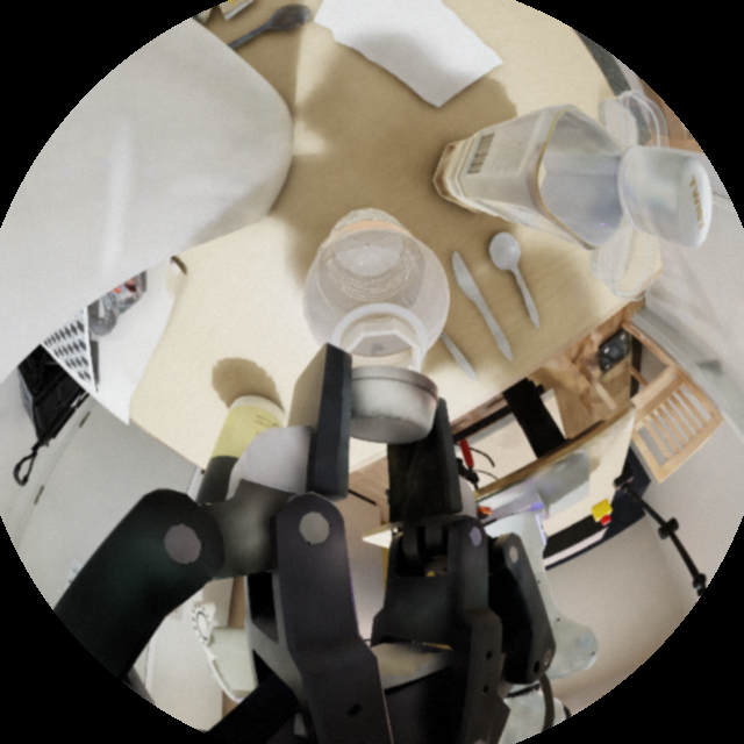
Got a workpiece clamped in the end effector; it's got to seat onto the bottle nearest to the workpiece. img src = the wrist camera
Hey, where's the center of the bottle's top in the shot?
(382, 365)
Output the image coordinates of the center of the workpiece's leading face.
(384, 392)
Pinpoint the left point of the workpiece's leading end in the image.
(332, 389)
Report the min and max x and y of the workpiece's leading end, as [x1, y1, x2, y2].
[331, 364, 438, 412]
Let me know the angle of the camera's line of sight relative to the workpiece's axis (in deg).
64°
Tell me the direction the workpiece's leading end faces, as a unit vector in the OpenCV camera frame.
[0.11, -0.86, 0.49]
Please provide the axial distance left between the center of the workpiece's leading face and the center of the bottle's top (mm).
7.8 mm
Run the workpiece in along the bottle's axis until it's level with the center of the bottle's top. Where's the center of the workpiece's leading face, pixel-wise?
(382, 375)
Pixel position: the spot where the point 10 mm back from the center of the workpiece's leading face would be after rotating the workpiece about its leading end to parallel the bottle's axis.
(387, 418)
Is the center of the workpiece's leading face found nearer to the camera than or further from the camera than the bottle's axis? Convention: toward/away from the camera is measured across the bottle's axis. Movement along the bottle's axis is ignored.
further
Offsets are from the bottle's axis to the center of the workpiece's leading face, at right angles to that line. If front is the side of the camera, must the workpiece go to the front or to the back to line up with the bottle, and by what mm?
To the front, 3.7 mm.
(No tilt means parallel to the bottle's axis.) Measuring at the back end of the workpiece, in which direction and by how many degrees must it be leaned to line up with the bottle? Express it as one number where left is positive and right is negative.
-11°
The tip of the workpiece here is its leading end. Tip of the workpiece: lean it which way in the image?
Left
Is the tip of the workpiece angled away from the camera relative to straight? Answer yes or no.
no
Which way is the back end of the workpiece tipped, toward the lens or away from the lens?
Away from the lens
